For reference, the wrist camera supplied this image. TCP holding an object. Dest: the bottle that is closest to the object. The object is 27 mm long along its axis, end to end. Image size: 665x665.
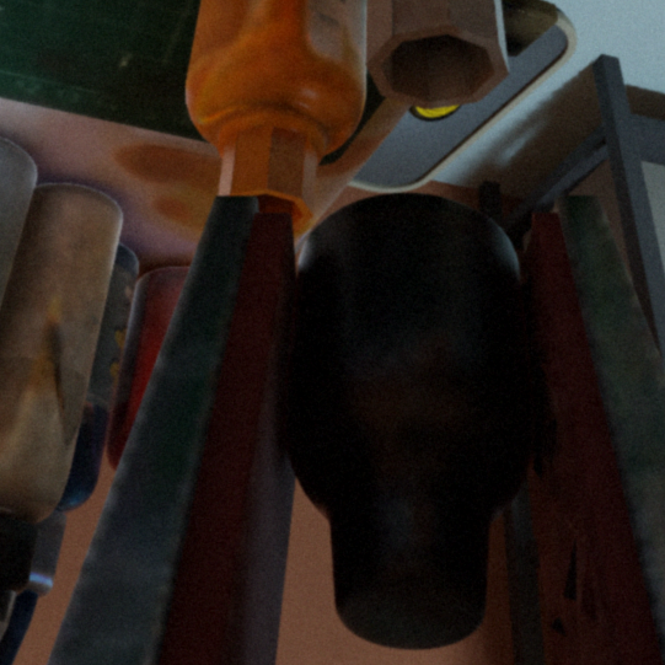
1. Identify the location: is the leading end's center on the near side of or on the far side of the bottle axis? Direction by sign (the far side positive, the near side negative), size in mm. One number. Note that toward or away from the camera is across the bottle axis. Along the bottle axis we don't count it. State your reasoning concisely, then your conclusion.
Leading end at [408, 268], bottle at [437, 69]
Gap along the axis ≈ 21.1 mm
Pushed straight on, it lands at [404, 71]
Its miss has a component of 1.2 px to the far side
Scale that way ≈ 5.65 px/mm
Offset = 1.2 / 5.65 = 0.2 mm
So: 0.2
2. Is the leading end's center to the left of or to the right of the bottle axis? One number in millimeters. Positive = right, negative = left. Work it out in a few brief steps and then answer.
Leading end at [408, 268], bottle at [437, 69]
Gap along the axis ≈ 21.1 mm
Pushed straight on, it lands at [404, 71]
Its miss has a component of 33.2 px left
Scale that way ≈ 9.62 px/mm
Offset = 33.2 / 9.62 = 3.5 mm
So: -3.5
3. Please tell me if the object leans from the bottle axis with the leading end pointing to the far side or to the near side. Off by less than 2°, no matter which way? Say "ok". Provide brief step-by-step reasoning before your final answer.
If it were straight, the object would be seen about 66° from end-on
It's seen about 50° from end-on
Its tail end leans 66 - 50 = 16° to the near side, so its leading end points to the far side
So: Far side
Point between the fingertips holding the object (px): [406, 306]
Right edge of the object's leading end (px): [518, 267]
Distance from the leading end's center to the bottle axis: 3.5 mm
